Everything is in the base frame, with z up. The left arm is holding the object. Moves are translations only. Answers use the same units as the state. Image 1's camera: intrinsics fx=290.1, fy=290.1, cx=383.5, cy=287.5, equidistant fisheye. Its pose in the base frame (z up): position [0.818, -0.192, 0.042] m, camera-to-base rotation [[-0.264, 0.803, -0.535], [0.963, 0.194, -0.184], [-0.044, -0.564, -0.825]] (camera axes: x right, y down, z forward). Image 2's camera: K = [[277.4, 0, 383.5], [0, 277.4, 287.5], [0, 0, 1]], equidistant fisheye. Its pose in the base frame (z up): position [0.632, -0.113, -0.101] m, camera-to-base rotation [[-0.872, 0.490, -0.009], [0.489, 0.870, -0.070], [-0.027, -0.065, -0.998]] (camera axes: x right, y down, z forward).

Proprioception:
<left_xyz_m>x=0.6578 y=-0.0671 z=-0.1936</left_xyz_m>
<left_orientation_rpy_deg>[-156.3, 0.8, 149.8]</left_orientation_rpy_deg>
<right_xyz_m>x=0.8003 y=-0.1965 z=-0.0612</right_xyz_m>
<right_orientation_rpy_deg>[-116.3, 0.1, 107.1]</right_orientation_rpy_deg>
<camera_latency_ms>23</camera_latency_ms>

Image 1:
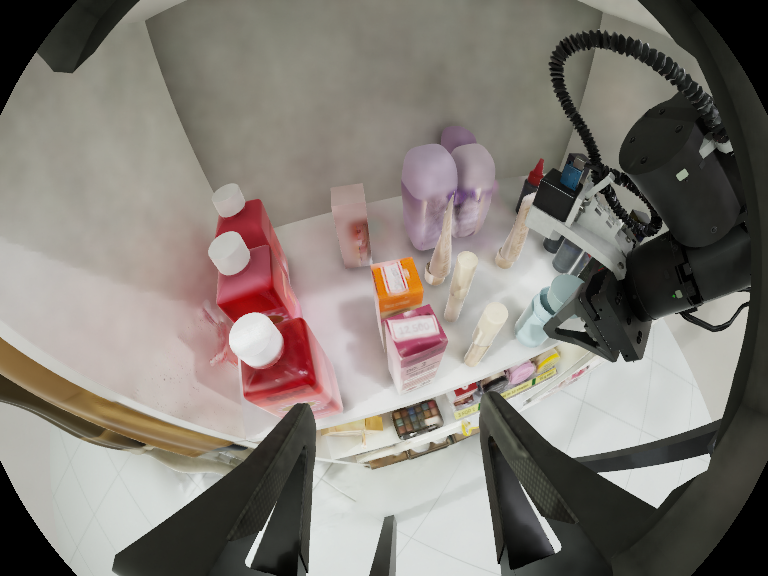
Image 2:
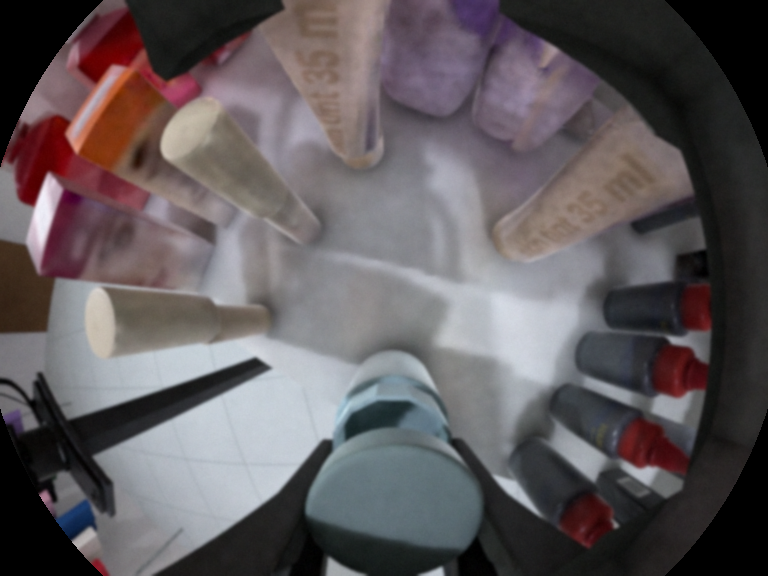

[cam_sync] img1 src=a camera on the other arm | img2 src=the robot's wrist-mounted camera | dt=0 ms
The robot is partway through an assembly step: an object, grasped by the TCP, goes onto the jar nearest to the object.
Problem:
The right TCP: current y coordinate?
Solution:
-0.1965
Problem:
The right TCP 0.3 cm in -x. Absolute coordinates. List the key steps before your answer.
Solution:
Now at x=0.8003 y=-0.1965 z=-0.0612
Move by x=-0.0030 y=0.0000 z=0.0000
x: 0.8003 - 0.0030 = 0.7973
y: -0.1965 + 0.0000 = -0.1965
z: -0.0612 + 0.0000 = -0.0612
Answer: x=0.7973 y=-0.1965 z=-0.0612
